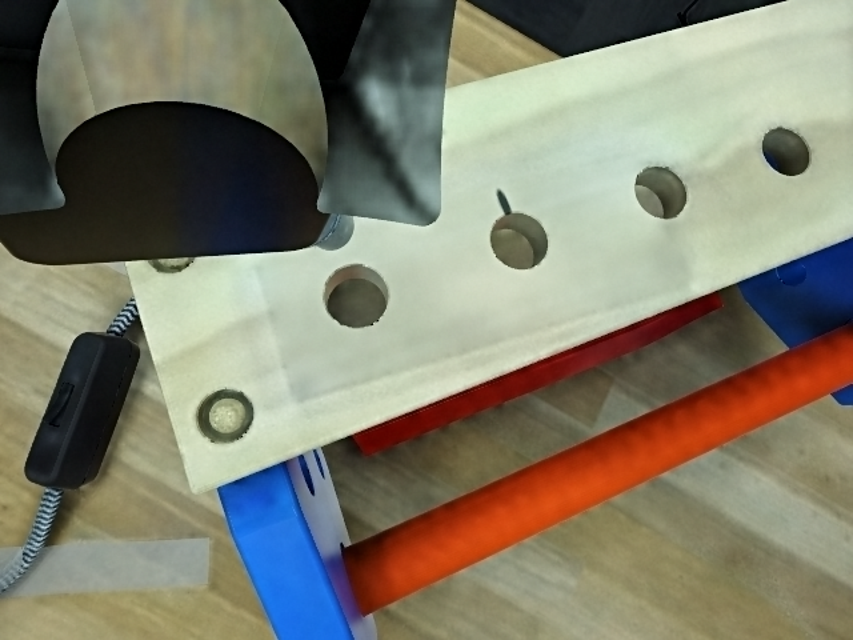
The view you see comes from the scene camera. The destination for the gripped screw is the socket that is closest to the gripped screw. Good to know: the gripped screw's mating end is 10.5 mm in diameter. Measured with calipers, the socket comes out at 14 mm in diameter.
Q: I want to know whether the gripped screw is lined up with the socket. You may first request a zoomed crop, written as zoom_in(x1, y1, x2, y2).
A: zoom_in(220, 190, 410, 380)
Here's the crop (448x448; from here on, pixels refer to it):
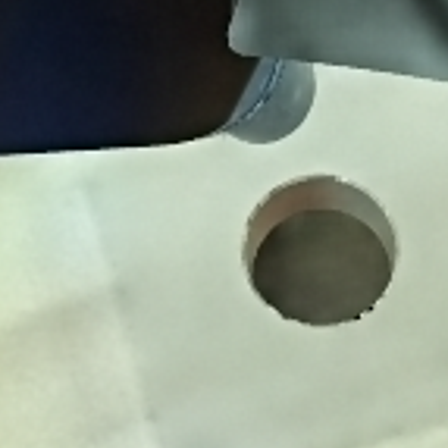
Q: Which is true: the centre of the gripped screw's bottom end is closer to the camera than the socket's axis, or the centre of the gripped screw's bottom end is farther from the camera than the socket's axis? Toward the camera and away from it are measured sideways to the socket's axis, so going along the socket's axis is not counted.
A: farther
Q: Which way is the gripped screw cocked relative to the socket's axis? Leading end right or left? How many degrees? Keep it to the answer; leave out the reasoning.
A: right, 24.6 degrees
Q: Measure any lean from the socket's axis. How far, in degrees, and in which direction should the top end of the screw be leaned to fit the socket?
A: 24.6° to the right
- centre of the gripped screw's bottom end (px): (268, 93)
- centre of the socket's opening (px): (321, 250)
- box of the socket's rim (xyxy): [244, 178, 396, 323]
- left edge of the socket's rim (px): (244, 256)
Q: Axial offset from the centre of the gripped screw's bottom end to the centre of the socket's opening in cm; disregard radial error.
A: Unclear when looking along the axis: probably 2.80 to 3.90 cm. A look from the side would help.
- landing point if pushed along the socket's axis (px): (285, 217)
